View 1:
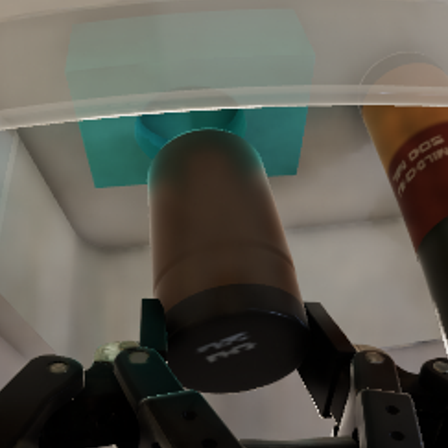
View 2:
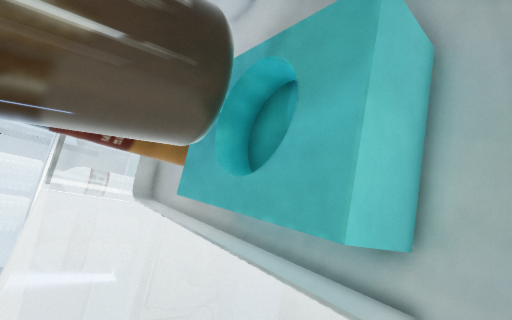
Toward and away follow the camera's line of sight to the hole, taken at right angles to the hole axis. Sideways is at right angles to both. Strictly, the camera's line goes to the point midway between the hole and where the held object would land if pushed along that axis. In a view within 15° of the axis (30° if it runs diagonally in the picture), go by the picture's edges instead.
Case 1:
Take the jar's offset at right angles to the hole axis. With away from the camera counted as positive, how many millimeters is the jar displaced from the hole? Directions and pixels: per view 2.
6.2 mm

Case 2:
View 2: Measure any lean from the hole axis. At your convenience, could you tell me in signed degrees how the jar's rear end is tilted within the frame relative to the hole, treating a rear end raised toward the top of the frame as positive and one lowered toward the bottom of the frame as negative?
-9°

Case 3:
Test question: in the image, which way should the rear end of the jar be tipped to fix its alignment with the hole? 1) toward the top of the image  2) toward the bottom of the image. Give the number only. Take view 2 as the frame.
1

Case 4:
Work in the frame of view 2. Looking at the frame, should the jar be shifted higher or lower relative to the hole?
Lower

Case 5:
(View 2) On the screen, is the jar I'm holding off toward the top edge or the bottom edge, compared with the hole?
top

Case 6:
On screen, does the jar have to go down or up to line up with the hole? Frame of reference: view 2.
Down
